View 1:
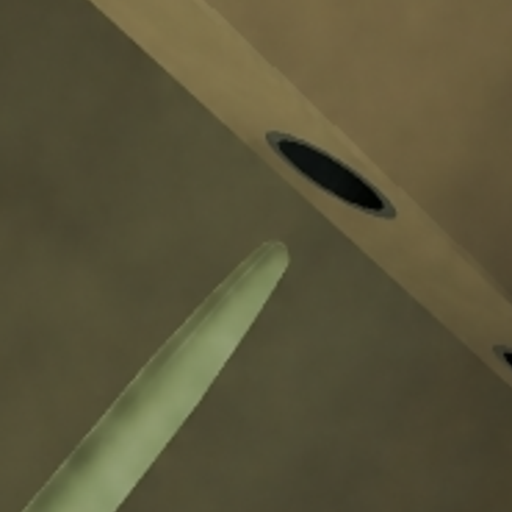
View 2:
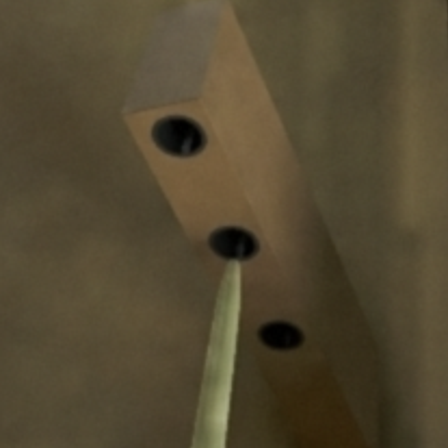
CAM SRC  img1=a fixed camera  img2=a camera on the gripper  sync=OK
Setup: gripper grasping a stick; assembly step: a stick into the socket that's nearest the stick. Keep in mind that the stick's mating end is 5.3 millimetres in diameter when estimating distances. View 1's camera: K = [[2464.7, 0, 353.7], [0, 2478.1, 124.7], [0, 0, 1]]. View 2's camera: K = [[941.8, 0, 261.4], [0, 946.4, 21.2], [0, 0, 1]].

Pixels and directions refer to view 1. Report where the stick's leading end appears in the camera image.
[280, 247]

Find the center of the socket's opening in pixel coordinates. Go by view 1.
[330, 175]

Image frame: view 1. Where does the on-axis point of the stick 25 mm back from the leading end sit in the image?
[101, 469]

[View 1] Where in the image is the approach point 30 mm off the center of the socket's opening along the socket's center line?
[139, 477]

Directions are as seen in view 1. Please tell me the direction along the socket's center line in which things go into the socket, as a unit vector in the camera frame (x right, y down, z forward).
[0.52, -0.82, 0.25]

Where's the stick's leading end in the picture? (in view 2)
[233, 262]

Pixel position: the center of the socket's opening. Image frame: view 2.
[233, 243]

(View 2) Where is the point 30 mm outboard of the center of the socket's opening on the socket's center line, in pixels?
[216, 344]

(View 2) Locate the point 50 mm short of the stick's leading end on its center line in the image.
[214, 401]

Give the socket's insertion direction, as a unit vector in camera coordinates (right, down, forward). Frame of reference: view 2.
[0.11, -0.56, 0.82]

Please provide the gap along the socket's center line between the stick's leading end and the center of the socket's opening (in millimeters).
8.0 mm

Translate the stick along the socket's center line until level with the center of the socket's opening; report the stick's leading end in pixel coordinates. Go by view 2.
[238, 237]

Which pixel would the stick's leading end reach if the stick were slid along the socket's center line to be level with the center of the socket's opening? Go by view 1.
[331, 167]

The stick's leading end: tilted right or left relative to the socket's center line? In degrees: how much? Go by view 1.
right, 6 degrees

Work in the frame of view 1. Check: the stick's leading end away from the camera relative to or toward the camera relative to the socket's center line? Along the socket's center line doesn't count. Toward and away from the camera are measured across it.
toward

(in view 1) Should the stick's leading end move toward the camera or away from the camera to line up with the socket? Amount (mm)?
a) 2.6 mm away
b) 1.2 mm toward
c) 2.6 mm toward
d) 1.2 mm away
a

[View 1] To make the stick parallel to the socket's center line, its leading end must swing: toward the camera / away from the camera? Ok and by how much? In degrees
toward, 17 degrees

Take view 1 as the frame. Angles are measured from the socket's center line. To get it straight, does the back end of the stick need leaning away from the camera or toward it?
Away from the camera
